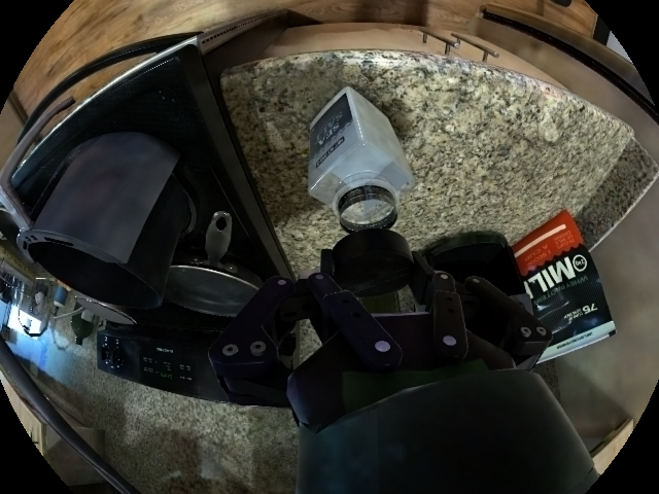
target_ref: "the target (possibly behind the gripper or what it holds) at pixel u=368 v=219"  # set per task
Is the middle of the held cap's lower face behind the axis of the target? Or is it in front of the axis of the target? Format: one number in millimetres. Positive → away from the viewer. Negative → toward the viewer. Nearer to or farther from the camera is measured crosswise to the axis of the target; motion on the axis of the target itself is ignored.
-6
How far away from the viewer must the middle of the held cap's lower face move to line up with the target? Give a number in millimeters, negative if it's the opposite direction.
6
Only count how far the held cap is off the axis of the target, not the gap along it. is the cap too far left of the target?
yes
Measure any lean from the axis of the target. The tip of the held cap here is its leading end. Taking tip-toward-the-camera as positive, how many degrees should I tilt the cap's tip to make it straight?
7 degrees
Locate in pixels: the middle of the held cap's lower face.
(370, 255)
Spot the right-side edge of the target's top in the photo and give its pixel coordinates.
(399, 215)
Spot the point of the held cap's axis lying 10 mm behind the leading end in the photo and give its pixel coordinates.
(372, 267)
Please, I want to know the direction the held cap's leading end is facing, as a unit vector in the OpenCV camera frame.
[-0.01, -0.78, 0.63]
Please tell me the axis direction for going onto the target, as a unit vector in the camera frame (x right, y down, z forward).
[-0.04, -0.84, 0.54]
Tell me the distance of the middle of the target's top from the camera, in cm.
19.3 cm
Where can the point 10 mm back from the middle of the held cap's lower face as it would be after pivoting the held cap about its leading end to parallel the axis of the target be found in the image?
(372, 268)
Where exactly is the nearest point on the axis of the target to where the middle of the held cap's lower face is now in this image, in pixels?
(375, 258)
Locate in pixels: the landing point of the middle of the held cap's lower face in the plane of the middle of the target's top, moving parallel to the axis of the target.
(364, 215)
